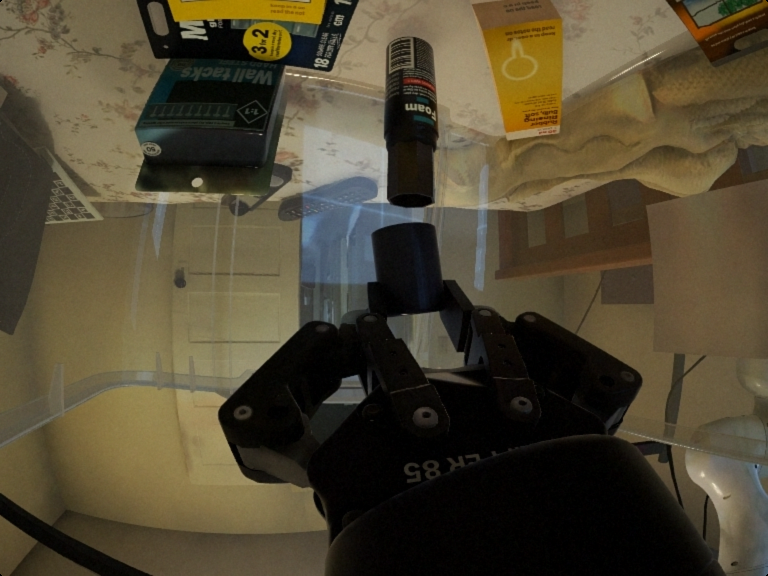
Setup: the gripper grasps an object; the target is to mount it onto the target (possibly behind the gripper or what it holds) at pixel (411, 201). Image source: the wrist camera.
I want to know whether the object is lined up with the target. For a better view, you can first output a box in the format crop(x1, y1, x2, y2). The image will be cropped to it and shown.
crop(310, 120, 510, 320)
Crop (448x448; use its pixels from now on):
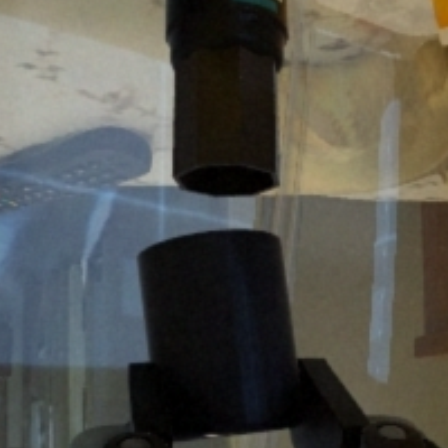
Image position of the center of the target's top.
(227, 181)
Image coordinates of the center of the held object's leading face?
(208, 250)
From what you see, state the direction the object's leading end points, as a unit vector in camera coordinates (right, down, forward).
[-0.12, -0.99, 0.08]
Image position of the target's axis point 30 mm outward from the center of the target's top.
(226, 293)
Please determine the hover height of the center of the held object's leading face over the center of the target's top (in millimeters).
22 mm
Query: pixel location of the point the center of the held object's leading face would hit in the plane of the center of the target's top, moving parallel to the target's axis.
(209, 163)
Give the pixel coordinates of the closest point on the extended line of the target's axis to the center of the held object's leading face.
(226, 263)
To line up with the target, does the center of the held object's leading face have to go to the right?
yes
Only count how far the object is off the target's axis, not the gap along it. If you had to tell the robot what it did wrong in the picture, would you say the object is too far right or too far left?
I'd say it's too far left.
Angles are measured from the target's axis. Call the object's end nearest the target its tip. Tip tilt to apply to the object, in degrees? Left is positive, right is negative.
-8°
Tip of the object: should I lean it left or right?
Right.
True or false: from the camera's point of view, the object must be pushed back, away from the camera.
True
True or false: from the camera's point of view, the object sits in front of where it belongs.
True
